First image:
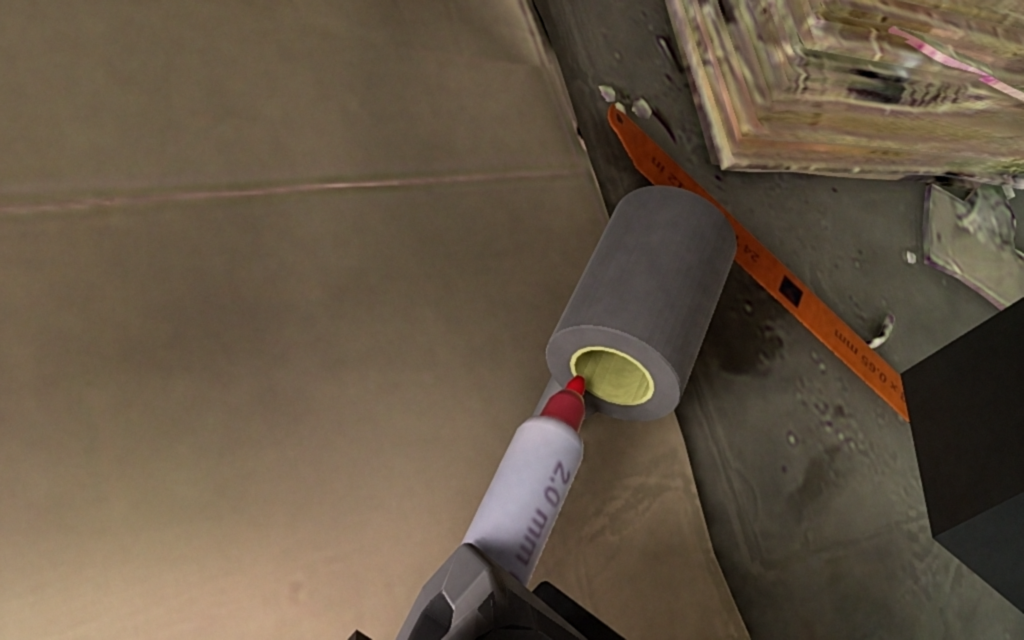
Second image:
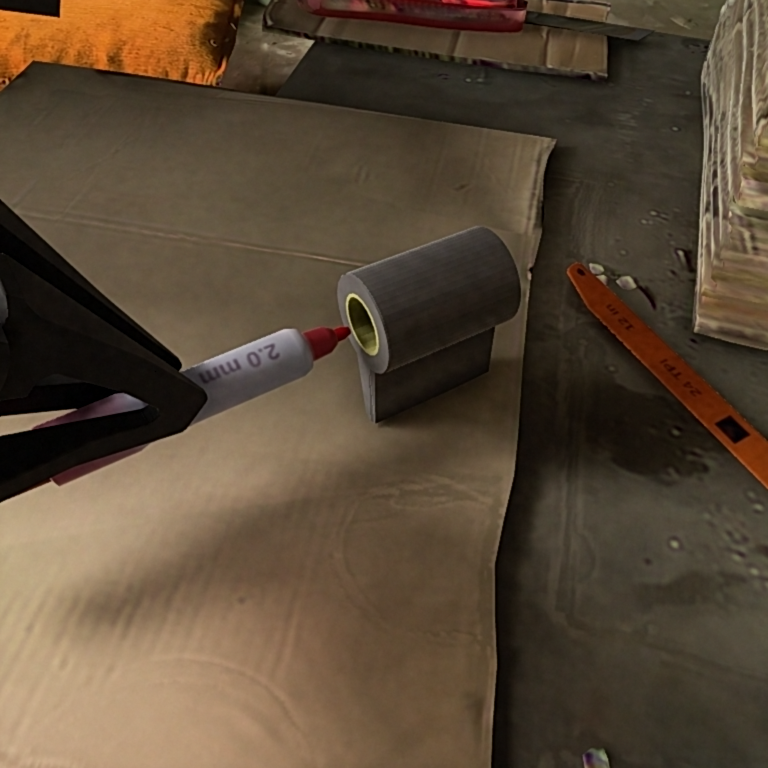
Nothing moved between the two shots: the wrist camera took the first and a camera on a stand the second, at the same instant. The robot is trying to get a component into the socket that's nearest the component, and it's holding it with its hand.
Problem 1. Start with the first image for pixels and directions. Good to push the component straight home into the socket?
Not yet. Move the component 6.5 mm right and 3.2 mm towards the camera. Then slide it straight in.
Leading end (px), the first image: [580, 377]
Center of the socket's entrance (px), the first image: [611, 376]
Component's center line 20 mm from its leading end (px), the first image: [549, 445]
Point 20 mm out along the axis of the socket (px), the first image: [581, 444]
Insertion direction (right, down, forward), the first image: [0.39, -0.72, 0.58]
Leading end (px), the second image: [350, 329]
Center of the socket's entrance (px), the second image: [361, 324]
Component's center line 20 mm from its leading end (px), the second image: [294, 353]
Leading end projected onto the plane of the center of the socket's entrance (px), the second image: [354, 327]
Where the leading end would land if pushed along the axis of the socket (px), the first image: [582, 372]
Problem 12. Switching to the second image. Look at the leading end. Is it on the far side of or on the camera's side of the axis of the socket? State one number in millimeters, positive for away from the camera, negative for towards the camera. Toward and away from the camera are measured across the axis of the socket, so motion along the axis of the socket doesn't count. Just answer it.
7.2
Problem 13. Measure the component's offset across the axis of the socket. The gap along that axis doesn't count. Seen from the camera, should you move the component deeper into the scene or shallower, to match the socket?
Shallower
